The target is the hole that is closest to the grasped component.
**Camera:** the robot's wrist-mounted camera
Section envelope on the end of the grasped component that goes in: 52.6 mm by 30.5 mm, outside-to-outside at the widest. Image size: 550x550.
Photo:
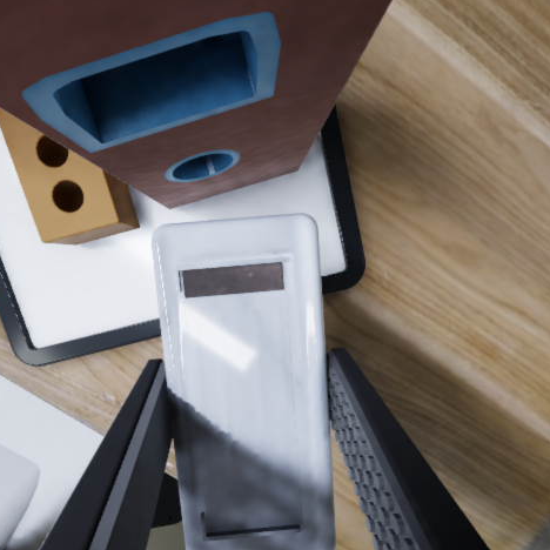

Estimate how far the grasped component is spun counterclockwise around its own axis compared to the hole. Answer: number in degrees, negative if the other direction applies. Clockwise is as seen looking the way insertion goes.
-1
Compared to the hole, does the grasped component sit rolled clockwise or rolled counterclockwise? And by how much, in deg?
Clockwise, 1°
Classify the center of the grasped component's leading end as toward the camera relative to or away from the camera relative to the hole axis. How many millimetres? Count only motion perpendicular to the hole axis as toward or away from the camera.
Away, 8 mm
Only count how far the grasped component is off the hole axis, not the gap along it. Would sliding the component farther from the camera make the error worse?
Yes
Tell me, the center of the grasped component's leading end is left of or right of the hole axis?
Right
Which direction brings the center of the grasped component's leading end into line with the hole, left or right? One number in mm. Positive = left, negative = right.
9
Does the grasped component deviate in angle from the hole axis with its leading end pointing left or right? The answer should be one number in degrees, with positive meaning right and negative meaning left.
11
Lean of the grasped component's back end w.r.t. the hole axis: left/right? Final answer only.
Left
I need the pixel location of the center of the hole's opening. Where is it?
(165, 94)
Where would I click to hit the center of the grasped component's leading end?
(233, 221)
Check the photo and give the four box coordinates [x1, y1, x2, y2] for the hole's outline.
[57, 32, 257, 142]
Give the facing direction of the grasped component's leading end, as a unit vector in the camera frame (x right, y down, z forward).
[-0.09, -0.99, -0.10]
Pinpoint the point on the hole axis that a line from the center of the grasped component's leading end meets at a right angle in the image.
(204, 226)
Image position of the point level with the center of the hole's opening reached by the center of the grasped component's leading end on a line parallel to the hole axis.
(199, 100)
